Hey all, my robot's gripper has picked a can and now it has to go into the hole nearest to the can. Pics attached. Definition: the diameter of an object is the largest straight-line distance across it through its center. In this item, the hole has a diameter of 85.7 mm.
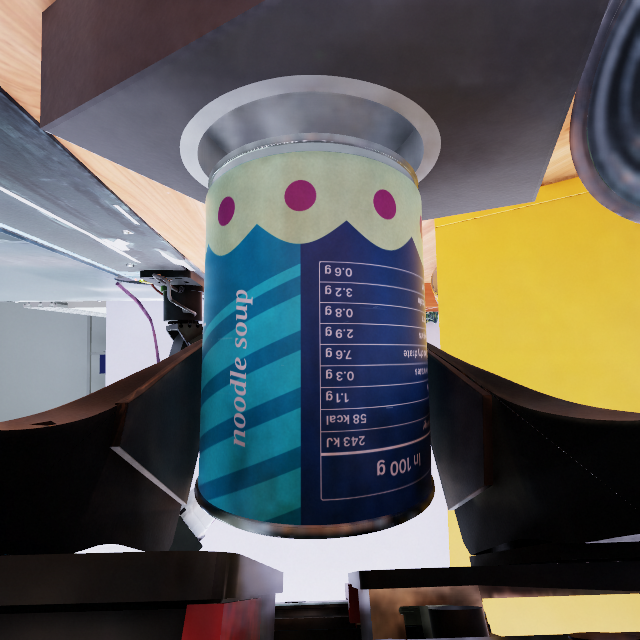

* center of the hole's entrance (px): [311, 170]
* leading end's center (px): [313, 198]
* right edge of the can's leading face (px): [414, 198]
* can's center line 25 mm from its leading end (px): [314, 256]
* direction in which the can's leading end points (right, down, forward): [0.00, -0.99, 0.10]
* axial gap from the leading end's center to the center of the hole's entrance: 9.2 mm
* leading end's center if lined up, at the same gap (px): [311, 192]
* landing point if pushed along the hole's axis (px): [313, 176]
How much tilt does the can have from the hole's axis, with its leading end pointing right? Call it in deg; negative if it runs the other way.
1
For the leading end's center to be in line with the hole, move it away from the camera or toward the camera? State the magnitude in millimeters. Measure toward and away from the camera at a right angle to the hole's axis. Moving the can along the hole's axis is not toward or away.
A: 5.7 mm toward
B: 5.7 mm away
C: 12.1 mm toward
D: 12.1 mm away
A
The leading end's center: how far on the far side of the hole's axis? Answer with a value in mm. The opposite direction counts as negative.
5.7
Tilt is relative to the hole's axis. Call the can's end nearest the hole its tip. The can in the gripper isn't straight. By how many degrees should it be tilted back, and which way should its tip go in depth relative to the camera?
3°, tip toward the camera
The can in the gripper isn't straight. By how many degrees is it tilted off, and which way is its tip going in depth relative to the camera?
3°, tip away from the camera
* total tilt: 3°
